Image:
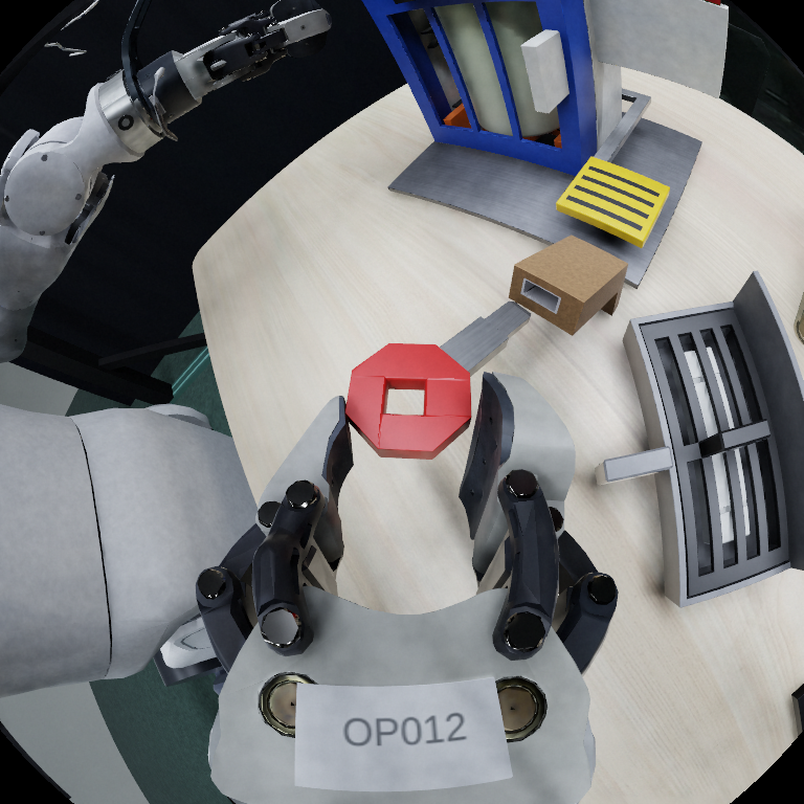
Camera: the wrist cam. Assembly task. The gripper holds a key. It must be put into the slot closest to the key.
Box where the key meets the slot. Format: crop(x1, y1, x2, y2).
crop(410, 240, 580, 410)
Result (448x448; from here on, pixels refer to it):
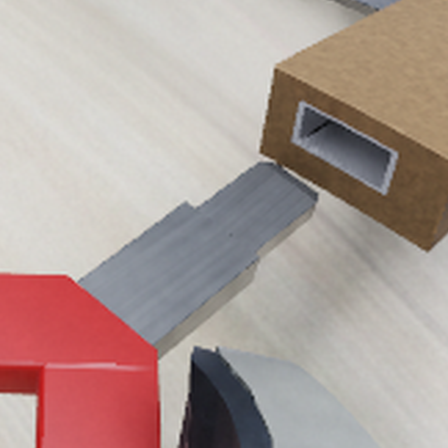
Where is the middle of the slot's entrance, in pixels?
(343, 147)
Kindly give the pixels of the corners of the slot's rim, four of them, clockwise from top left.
(305, 105), (392, 152), (381, 190), (297, 142)
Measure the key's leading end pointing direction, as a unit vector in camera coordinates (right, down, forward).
[0.75, -0.59, 0.29]
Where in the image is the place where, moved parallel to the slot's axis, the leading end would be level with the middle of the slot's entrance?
(302, 175)
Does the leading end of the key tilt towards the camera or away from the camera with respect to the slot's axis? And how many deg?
Towards, 7°
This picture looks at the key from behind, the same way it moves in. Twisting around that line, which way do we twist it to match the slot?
Counterclockwise.
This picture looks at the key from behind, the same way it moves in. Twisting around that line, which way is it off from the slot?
Clockwise.
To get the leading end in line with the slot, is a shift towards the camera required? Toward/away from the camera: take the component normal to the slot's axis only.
Yes
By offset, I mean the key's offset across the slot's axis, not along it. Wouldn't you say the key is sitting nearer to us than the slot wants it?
No
